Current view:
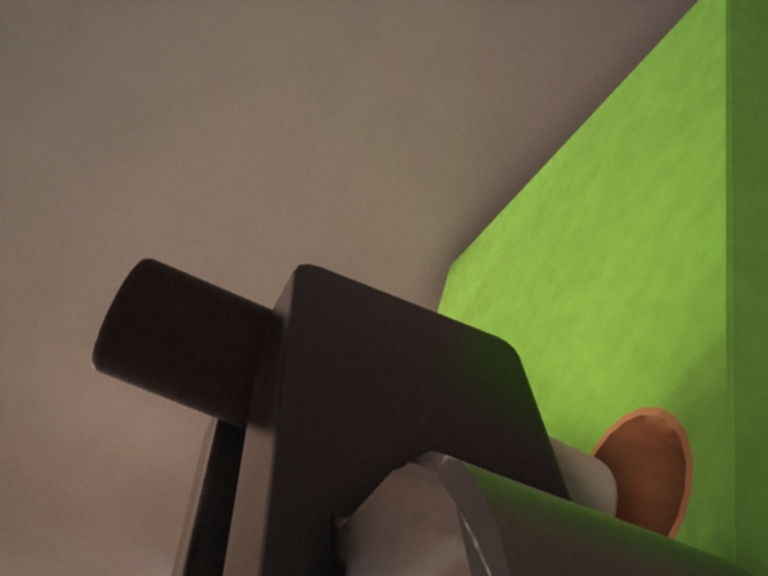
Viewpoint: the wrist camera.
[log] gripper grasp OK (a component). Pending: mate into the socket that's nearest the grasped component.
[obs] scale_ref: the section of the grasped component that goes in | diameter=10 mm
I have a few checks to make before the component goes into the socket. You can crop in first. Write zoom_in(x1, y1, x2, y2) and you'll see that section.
zoom_in(450, 276, 750, 576)
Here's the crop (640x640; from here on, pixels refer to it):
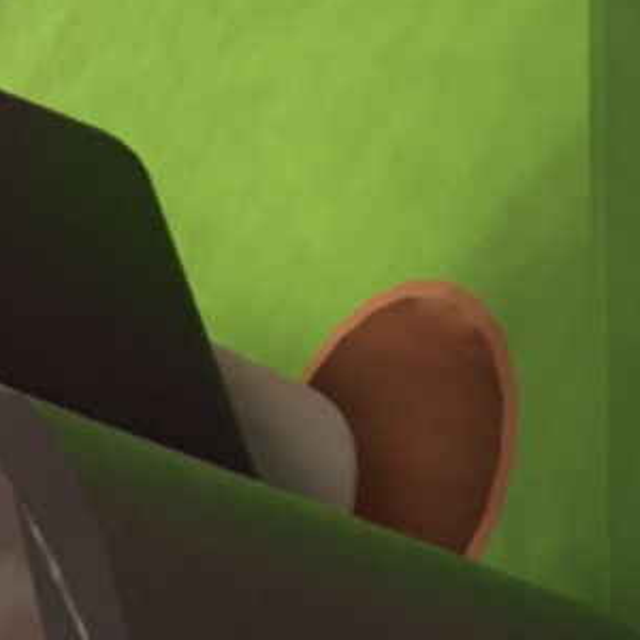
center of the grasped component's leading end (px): [286, 505]
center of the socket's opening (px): [375, 461]
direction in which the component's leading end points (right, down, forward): [0.88, 0.44, 0.20]
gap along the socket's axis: 2.9 mm
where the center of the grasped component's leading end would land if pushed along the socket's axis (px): [342, 529]
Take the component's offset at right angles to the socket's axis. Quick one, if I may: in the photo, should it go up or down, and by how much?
Up, 3.2 mm
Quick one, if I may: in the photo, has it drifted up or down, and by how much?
Down, 3.2 mm
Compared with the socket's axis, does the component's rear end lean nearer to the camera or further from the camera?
nearer
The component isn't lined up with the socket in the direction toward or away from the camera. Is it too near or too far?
Too far
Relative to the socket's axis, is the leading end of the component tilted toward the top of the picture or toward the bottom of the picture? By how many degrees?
1 degree down
